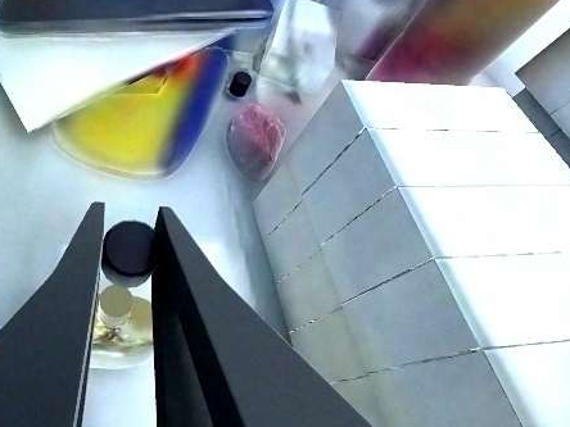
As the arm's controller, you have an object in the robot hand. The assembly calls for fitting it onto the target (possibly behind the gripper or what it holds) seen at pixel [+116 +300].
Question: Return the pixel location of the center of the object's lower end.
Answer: (127, 261)

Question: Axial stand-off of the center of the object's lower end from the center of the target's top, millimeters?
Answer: 29.3 mm

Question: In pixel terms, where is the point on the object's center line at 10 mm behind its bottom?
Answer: (131, 251)

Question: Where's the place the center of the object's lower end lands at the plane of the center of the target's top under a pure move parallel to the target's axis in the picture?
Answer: (118, 295)

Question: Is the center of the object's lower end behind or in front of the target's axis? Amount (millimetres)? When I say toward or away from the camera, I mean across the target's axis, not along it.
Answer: behind, 1.8 mm

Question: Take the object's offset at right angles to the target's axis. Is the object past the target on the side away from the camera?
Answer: Yes

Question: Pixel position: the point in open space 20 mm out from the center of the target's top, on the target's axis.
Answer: (121, 279)

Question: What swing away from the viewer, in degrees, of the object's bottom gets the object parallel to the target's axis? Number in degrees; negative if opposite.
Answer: -8.4

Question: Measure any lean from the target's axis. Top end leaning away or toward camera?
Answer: toward
